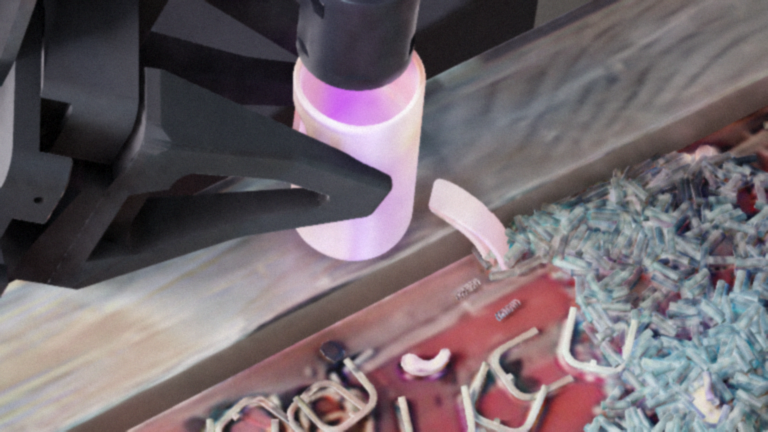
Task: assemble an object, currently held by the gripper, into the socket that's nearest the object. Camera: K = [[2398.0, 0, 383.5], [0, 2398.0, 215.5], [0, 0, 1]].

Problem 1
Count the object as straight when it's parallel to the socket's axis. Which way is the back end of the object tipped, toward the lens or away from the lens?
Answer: Away from the lens
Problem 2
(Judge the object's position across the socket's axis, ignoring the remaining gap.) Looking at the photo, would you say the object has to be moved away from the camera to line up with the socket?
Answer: No
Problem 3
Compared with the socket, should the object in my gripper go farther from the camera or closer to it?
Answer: It should go closer to the camera.
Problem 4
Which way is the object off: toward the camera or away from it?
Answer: Away from the camera, 2.1 mm.
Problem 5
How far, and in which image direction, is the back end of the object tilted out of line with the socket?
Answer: 2° to the right
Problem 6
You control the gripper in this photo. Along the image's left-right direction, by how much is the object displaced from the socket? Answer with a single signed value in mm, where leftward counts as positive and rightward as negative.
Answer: +1.5 mm
